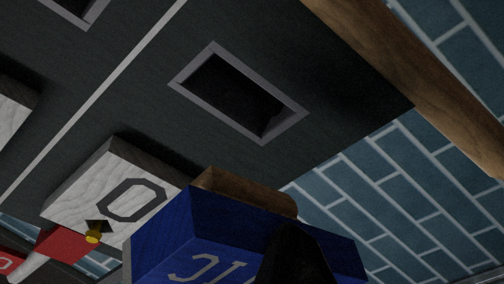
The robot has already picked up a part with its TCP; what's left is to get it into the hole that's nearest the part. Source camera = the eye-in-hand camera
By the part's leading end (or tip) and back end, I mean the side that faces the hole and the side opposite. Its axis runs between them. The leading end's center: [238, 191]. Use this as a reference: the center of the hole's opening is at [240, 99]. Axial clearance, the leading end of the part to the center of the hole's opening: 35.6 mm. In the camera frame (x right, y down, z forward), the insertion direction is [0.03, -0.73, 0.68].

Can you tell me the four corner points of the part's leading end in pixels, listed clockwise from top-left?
[181, 189], [210, 163], [290, 193], [261, 215]
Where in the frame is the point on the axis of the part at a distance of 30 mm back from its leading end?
[254, 269]
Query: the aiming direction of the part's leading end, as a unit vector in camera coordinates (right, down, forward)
[-0.19, -0.75, 0.63]
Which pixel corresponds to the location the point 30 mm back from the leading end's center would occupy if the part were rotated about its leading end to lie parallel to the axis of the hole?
[233, 268]
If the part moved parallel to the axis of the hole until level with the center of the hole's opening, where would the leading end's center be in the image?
[242, 121]
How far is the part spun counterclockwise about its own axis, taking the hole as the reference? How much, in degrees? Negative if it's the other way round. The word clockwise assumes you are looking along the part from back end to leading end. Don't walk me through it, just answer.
0
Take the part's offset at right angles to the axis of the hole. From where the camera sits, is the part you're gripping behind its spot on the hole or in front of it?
Behind
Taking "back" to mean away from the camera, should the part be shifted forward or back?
forward
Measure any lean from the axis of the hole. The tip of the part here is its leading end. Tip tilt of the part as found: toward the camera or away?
As found, the tip is tilted 2° toward the camera.
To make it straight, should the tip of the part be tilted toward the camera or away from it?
The tip should be tilted 2° away from the camera.
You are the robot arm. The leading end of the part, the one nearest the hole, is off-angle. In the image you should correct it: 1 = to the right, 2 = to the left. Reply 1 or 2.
1
